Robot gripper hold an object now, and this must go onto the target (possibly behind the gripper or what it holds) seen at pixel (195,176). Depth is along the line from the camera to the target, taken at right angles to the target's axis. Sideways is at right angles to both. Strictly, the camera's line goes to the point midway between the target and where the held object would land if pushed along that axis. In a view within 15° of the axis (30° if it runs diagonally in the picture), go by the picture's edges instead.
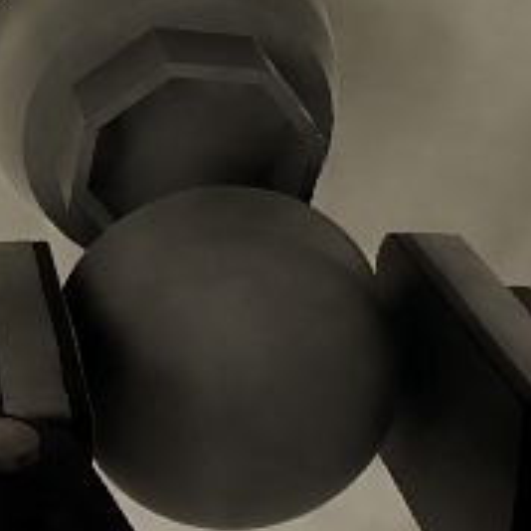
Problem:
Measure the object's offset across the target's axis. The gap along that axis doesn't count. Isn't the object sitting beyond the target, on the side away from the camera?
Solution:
Yes
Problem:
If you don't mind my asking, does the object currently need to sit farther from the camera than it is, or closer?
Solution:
closer
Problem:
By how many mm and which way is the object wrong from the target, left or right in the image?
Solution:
4.2 mm left
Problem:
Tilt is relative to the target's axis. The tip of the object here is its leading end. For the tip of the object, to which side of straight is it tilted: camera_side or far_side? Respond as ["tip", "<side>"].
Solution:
["tip", "far_side"]
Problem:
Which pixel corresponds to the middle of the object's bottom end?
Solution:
[217, 341]
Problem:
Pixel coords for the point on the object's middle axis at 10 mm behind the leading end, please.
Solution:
[239, 392]
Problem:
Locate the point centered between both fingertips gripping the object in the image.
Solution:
[206, 336]
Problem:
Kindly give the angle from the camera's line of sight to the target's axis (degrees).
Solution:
30.7
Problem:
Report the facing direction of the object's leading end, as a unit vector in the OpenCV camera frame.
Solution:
[0.02, -0.32, 0.95]
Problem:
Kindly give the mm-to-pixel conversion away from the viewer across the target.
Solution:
9.1
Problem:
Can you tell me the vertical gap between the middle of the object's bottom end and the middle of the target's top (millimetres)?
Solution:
10.5
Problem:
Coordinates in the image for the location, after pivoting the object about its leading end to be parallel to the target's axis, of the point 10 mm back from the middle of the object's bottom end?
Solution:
[242, 404]
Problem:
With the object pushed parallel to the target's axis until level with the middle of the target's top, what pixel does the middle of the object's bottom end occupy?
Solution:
[193, 282]
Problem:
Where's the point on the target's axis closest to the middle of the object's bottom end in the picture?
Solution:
[220, 231]
